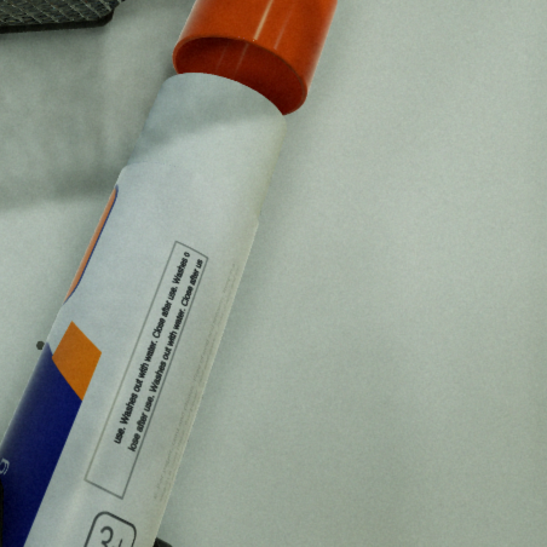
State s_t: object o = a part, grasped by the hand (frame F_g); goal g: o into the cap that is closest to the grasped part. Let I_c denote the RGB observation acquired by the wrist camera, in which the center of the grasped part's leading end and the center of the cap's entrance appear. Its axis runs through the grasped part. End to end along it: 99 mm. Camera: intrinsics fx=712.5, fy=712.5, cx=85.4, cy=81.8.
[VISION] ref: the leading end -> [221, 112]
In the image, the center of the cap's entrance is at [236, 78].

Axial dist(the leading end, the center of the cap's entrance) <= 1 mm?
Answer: No
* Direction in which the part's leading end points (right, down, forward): [0.40, -0.80, 0.45]
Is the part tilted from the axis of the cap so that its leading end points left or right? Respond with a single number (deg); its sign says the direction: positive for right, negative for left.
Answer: 0
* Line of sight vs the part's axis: 61°
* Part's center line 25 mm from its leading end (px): [175, 230]
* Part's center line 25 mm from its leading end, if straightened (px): [174, 229]
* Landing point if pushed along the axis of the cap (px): [236, 73]
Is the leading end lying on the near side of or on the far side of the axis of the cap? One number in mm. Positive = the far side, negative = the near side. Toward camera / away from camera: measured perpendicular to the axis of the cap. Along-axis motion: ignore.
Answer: -2
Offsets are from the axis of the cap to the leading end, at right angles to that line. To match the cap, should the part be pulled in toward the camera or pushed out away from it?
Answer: Pushed out
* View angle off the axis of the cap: 58°
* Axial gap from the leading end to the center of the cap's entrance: 9 mm
